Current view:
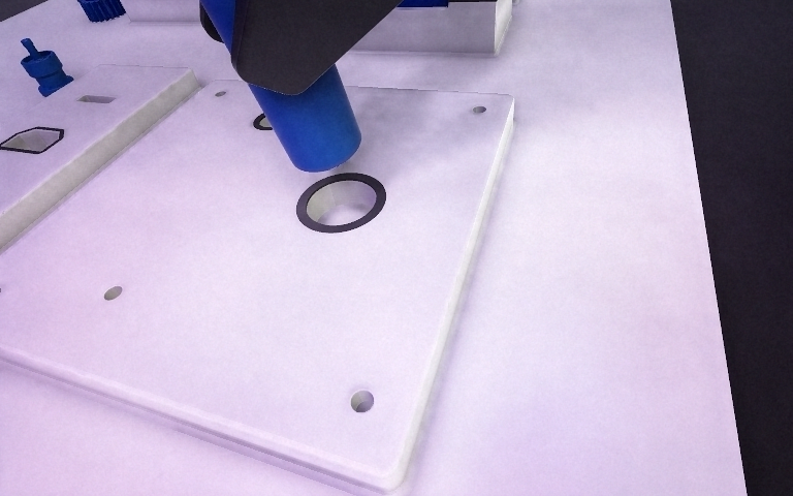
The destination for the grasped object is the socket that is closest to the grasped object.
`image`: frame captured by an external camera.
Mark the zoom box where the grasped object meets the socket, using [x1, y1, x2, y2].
[210, 50, 420, 260]
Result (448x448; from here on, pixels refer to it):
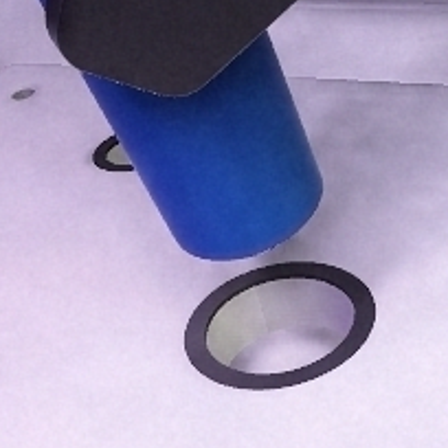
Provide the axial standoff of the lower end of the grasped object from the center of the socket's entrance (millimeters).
15.5 mm
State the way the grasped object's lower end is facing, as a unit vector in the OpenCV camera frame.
[0.23, 0.57, 0.79]
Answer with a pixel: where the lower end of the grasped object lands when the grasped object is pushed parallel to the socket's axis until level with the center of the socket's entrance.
(280, 322)
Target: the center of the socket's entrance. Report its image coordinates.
(279, 321)
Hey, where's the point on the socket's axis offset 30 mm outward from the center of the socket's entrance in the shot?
(210, 68)
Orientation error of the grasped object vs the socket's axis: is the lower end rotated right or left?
right
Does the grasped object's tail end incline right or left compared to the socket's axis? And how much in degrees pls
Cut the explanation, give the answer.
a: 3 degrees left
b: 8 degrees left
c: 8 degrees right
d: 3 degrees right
b
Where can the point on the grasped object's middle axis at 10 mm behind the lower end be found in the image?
(210, 125)
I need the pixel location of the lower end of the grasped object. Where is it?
(248, 206)
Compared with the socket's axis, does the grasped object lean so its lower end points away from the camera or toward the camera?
away
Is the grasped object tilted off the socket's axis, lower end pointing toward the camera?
no
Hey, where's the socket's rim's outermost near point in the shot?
(293, 370)
